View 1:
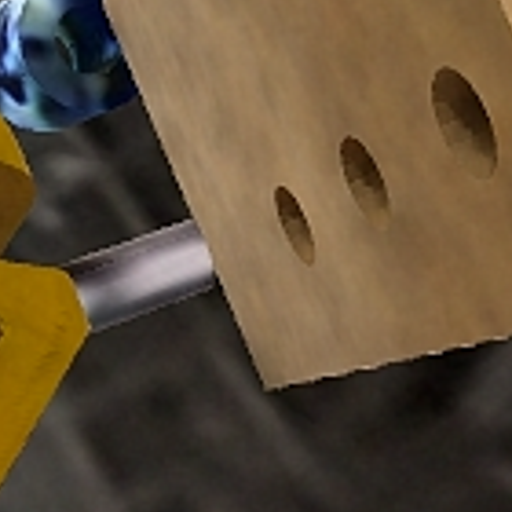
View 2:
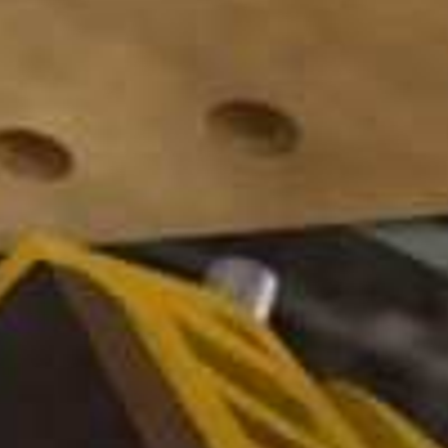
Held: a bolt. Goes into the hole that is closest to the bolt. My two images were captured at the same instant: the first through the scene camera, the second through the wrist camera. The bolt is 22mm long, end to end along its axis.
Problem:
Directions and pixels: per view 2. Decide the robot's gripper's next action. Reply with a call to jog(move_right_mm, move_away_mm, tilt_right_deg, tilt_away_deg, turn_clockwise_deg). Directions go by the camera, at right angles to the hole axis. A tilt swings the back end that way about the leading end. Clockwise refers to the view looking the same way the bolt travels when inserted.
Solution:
jog(-2.1, 1.4, 3, 3, 0)
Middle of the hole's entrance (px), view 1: (365, 183)
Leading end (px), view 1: (201, 253)
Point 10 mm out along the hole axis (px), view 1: (245, 236)
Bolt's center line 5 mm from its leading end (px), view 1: (131, 278)
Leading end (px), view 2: (242, 277)
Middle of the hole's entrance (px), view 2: (252, 129)
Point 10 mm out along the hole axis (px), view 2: (225, 235)
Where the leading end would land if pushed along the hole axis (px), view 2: (280, 126)
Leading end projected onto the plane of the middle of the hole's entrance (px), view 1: (374, 176)
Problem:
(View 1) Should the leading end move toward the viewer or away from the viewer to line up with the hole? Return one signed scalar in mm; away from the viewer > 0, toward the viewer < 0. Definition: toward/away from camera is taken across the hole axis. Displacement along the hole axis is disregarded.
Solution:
2.5
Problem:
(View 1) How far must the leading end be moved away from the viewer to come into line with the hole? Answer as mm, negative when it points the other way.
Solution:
2.5
